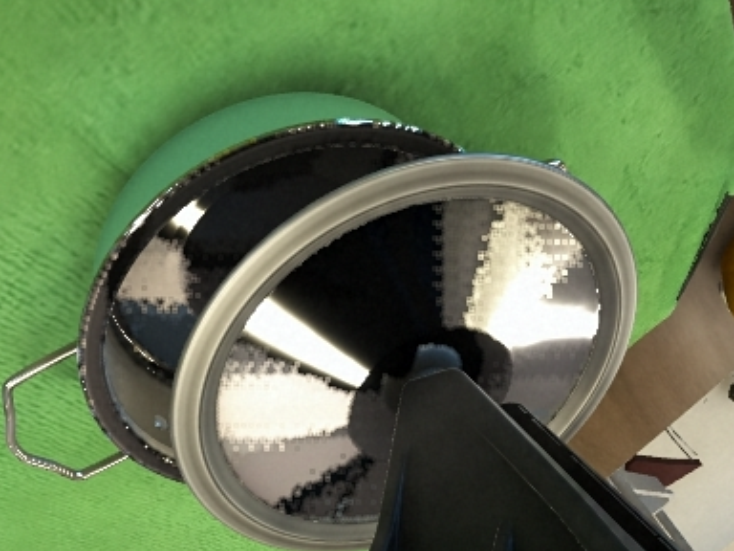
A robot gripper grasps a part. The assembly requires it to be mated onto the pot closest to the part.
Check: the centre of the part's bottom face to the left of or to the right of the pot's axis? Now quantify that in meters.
right, 0.0143 m
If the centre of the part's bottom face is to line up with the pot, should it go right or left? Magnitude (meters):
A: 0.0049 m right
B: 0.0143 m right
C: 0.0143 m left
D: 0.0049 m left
C
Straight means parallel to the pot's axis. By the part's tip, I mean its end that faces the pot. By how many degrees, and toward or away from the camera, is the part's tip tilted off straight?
5.2 degrees, away from the camera.
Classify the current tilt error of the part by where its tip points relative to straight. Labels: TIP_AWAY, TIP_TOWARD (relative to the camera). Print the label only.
TIP_AWAY
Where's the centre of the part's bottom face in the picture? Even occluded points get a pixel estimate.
(423, 385)
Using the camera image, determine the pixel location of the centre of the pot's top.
(317, 340)
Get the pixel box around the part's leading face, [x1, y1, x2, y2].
[202, 182, 607, 528]
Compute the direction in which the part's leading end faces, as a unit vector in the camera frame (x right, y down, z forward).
[-0.43, -0.64, 0.64]
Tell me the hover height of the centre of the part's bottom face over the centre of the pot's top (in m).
0.0218 m
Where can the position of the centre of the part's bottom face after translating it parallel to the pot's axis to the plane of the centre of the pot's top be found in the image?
(379, 314)
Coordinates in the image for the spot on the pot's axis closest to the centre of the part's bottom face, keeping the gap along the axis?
(355, 414)
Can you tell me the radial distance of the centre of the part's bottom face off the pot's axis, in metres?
0.0145 m
